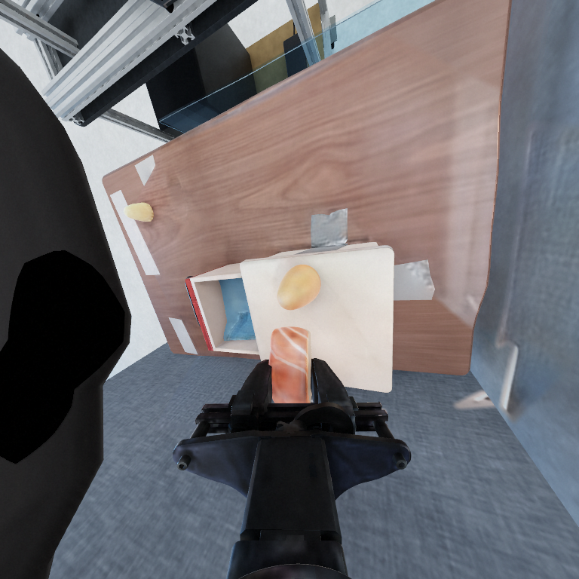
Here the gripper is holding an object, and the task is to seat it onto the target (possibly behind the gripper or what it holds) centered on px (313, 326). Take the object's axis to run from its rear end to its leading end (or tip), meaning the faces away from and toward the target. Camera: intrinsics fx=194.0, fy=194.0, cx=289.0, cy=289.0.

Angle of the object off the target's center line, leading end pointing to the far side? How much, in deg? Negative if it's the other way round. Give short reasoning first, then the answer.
If it were straight, the object would be seen about 43° from end-on
It's seen about 24° from end-on
Its rear end leans 43 - 24 = 19° to the near side, so its leading end points to the far side
Final answer: +19
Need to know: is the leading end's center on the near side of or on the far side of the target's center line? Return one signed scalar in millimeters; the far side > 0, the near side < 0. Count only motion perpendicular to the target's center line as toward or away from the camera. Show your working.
Leading end at (294,358), target at (313,326)
Gap along the axis ≈ 44.4 mm
Pushed straight on, it lands at (308,331)
Its miss has a component of 6.5 px to the far side
Scale that way ≈ 0.82 px/mm
Offset = 6.5 / 0.82 = 7.9 mm
Final answer: +7.9
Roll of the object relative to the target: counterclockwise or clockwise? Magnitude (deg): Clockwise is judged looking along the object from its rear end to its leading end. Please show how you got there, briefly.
Across its leading end, its midline runs from (278,357) to (312,359)
Matched to the target, that would run from (278,358) to (312,359)
So it's rolled about 1° clockwise
Final answer: 1° clockwise
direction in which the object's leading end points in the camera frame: [0.25, -0.02, 0.97]
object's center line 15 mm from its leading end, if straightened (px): (288,371)
